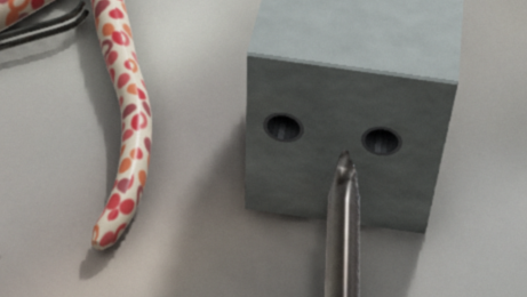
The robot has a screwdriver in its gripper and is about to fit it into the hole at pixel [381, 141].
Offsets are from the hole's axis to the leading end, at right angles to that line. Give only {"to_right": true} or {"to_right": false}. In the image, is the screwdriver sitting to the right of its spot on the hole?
{"to_right": false}

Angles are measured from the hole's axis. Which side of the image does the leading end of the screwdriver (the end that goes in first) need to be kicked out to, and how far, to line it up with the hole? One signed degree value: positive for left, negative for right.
-6°

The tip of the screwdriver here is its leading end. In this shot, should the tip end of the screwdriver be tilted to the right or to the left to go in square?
It should be tilted to the right.

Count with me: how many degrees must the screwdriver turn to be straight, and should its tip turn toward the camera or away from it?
4 degrees, toward the camera.

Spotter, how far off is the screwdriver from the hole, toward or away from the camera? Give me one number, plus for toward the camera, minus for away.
+7.3 mm

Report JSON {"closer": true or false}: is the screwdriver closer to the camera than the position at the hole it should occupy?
{"closer": true}
